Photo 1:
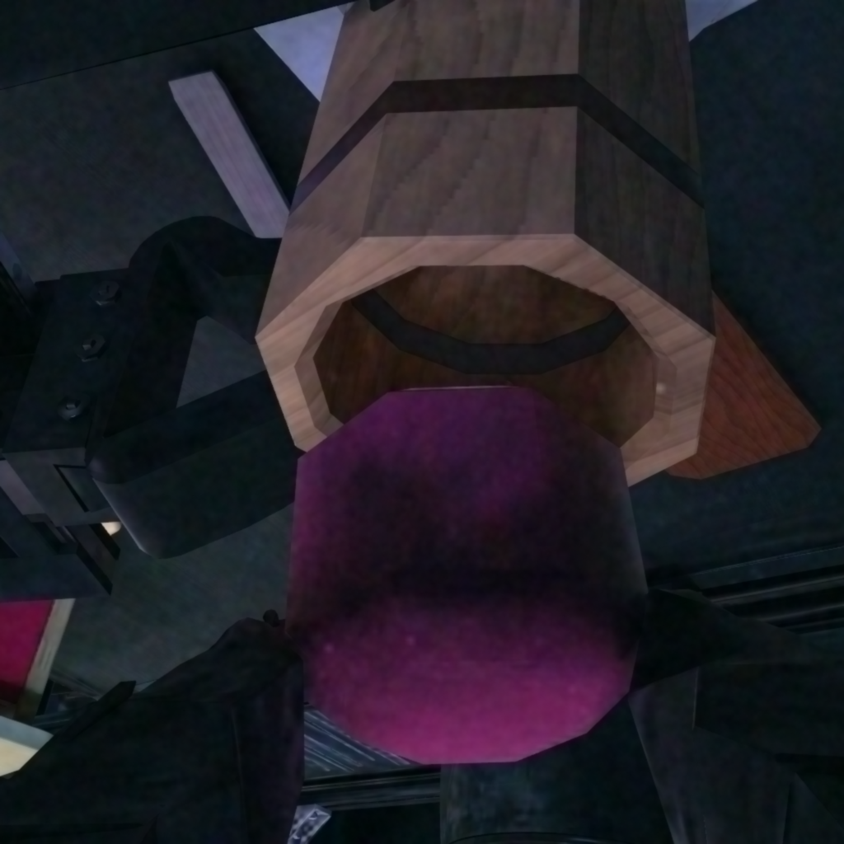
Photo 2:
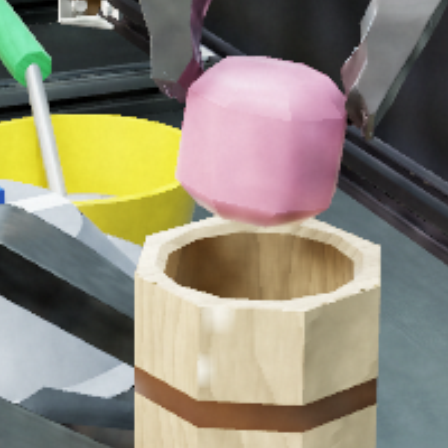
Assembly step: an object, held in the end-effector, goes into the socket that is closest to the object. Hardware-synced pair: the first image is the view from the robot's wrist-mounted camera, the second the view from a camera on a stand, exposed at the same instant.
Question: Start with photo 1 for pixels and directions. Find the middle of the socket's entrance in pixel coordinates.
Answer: (484, 396)
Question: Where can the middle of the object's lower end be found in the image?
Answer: (456, 453)
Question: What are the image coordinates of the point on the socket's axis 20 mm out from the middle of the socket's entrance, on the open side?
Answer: (467, 580)
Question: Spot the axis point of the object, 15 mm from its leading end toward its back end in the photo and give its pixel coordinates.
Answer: (464, 598)
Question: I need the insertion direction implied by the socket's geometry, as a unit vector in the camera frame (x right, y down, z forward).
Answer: [0.11, -0.80, 0.59]
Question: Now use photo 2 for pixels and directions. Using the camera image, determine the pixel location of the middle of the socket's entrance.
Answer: (260, 259)
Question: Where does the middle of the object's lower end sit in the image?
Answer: (252, 208)
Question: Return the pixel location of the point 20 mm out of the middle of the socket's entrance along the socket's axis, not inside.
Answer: (261, 150)
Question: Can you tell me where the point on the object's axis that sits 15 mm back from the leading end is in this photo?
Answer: (265, 126)
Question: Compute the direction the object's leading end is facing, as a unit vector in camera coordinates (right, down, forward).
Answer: [-0.15, 0.97, 0.18]
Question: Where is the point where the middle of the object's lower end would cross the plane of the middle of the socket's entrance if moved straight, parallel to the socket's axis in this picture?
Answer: (251, 253)
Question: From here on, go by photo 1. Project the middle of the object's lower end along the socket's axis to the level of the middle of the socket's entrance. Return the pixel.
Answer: (464, 381)
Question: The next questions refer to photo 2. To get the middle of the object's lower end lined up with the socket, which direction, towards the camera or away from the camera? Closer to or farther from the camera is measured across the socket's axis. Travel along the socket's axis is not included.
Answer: Towards
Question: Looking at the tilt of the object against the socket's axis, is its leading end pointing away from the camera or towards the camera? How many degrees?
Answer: 3° towards
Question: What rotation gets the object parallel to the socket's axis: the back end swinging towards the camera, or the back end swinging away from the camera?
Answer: Towards
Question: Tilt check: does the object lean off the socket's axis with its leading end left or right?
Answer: Left
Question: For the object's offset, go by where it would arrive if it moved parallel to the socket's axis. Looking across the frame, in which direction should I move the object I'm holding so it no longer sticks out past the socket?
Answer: To the right.
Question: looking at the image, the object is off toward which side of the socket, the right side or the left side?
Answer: the left side
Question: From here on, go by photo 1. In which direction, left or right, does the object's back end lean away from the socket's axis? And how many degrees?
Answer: 7° right
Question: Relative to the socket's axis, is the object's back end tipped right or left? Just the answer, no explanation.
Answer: Right
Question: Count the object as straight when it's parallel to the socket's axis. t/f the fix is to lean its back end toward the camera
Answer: false
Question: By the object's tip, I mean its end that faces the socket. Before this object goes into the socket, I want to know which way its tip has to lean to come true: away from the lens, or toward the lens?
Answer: Toward the lens
